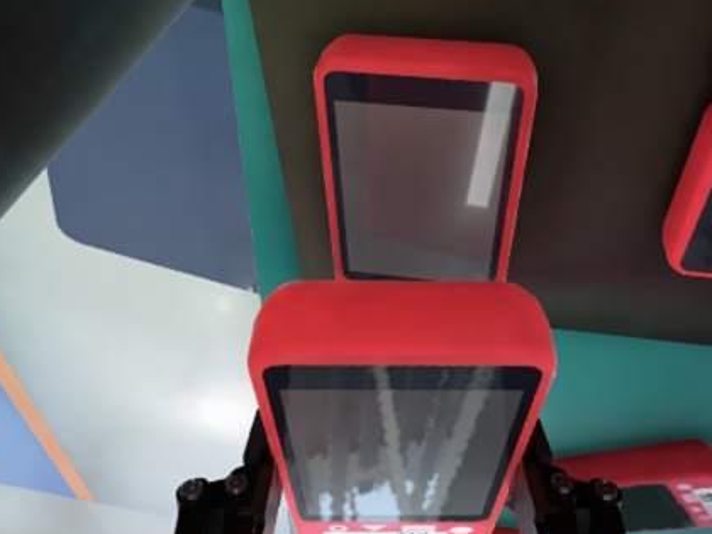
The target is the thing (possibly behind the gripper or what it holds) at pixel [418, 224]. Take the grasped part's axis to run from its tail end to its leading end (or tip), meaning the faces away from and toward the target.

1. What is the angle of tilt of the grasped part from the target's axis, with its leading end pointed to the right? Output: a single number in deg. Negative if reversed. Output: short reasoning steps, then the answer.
Leading end at (395, 399)
20 mm back along its center line: (396, 473)
If it were straight, that would be at (384, 470)
The difference has a component of 12.5 px to the right
At about 3.89 px/mm, that's 12.5 / 3.89 = 3.2 mm
Its tail end leans asin(3.2 / 20) = 9° that way, so its leading end points to the left
Answer: -9
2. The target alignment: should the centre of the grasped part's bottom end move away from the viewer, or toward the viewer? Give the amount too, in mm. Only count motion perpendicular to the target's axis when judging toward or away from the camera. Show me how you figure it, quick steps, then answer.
Leading end at (395, 399), target at (418, 224)
Gap along the axis ≈ 54.3 mm
Pushed straight on, it lands at (418, 254)
Its miss has a component of 29.9 px away from the viewer
Scale that way ≈ 2.0 px/mm
Offset = 29.9 / 2.0 = 15.0 mm
Answer: Toward, 15.0 mm
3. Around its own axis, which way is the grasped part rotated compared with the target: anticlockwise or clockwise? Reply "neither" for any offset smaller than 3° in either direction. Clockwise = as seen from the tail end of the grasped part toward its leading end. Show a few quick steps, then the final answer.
Across its leading end, its midline runs from (295, 399) to (495, 399)
Matched to the target, that would run from (295, 400) to (496, 398)
So it's rolled about 2° clockwise
Answer: neither
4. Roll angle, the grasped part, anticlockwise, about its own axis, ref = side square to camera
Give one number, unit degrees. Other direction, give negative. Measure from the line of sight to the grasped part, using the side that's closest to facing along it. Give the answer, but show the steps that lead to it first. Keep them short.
Across its leading end, its midline runs from (295, 399) to (495, 399)
Square to the camera, that would run from (295, 400) to (496, 398)
So it's rolled about 2° clockwise
Answer: -2
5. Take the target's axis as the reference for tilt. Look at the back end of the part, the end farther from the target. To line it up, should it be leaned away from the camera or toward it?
Toward it
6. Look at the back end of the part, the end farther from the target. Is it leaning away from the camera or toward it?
Away
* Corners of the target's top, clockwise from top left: (309, 59), (540, 75), (495, 340), (339, 321)
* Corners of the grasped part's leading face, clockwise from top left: (270, 274), (530, 275), (473, 477), (310, 477)
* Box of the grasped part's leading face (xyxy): [270, 274, 530, 477]
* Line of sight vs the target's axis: 46°
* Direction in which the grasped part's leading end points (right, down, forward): [0.00, -0.69, 0.72]
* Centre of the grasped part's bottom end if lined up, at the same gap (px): (394, 370)
